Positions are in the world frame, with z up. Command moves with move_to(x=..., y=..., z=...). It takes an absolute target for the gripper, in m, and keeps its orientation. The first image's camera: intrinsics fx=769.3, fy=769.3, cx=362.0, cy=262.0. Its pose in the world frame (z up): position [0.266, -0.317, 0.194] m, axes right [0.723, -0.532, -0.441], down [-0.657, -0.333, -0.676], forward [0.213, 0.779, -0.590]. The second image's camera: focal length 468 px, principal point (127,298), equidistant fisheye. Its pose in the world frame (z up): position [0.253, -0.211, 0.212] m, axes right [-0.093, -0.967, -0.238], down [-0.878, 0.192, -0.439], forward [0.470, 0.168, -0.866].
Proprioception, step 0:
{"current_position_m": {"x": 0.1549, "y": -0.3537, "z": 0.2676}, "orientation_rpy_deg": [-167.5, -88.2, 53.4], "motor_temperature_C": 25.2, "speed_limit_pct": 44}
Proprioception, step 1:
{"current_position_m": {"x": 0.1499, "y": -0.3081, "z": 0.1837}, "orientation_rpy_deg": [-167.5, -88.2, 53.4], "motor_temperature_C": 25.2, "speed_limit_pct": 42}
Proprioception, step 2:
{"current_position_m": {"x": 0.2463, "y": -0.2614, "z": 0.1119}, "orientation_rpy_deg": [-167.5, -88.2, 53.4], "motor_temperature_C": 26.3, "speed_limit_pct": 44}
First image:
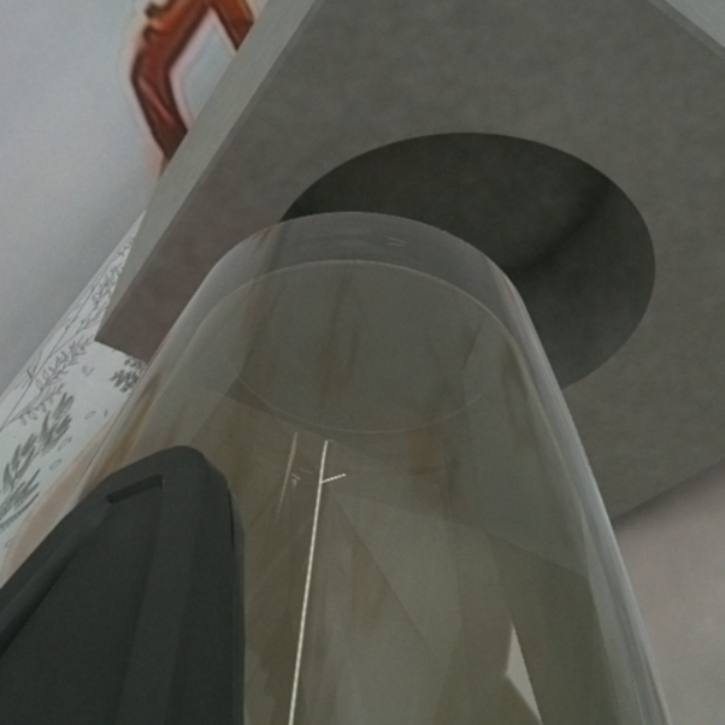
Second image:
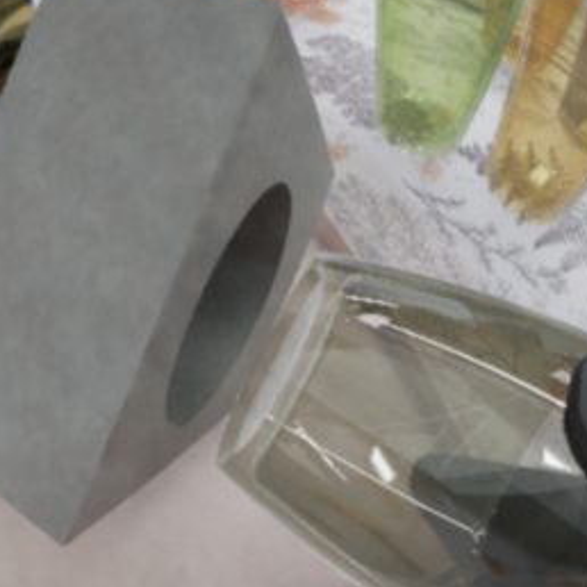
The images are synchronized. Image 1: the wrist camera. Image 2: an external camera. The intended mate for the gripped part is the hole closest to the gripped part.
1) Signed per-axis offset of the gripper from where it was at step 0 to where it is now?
{"x": 0.0914, "y": 0.0923, "z": -0.1557}
